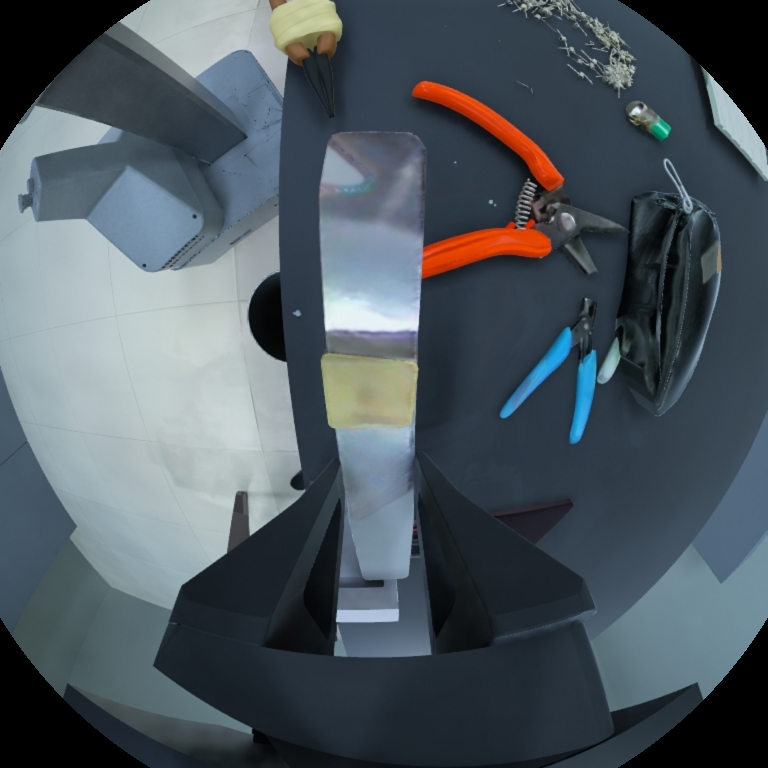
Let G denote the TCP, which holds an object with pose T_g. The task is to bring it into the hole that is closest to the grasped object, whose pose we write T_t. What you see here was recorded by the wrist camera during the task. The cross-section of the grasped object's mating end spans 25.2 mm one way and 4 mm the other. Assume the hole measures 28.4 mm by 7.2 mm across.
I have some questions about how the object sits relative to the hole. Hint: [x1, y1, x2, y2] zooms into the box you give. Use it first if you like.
[330, 450, 490, 610]
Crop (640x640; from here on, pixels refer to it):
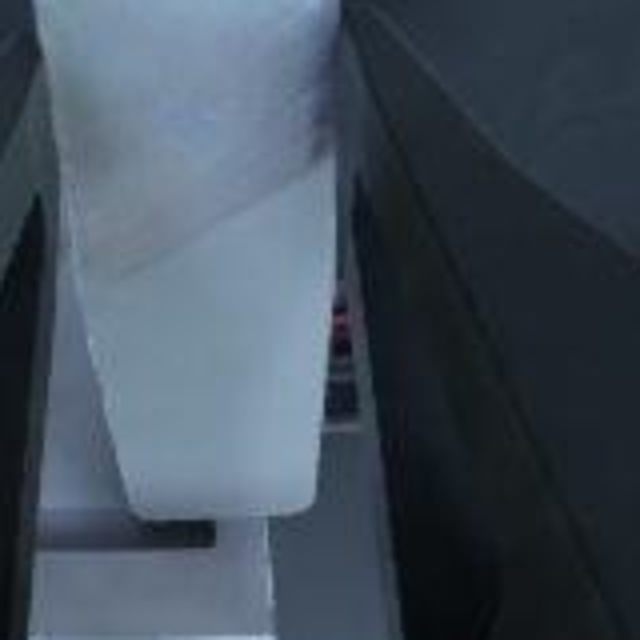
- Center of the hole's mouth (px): x=112, y=529
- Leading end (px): x=218, y=509
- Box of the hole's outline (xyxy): [9, 505, 216, 550]
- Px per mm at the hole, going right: 7.2
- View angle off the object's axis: 27 deg
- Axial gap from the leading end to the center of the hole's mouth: 2.1 mm
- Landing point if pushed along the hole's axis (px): x=219, y=516
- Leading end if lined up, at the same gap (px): x=111, y=522
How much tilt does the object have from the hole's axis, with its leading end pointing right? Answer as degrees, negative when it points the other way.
1
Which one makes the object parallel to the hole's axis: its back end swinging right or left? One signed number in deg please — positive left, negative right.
-1
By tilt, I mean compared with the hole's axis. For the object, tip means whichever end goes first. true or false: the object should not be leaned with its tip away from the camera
true
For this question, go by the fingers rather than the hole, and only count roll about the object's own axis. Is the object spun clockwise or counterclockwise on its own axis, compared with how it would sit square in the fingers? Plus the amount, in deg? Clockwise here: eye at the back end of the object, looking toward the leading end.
0 deg
